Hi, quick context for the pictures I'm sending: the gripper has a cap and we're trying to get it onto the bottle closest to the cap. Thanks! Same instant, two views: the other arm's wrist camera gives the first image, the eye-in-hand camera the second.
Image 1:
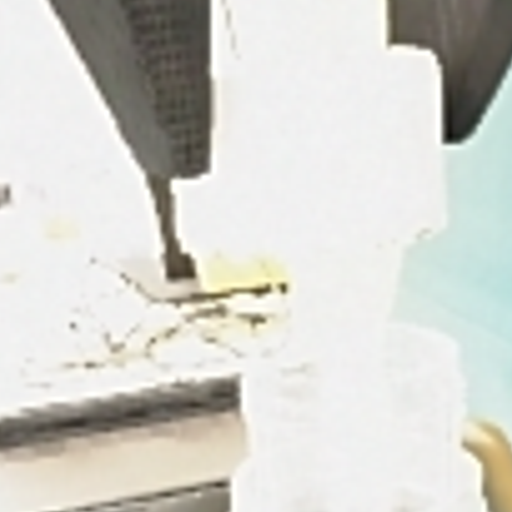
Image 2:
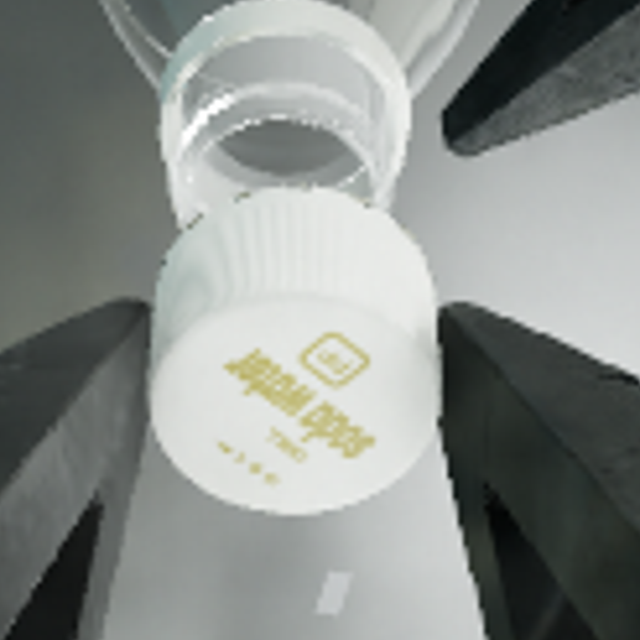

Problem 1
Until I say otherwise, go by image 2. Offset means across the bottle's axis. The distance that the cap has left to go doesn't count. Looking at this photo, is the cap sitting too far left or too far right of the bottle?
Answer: It's sitting too far right.
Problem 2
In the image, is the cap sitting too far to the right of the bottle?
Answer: Yes
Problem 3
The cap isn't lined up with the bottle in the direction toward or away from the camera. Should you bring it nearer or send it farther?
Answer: Nearer
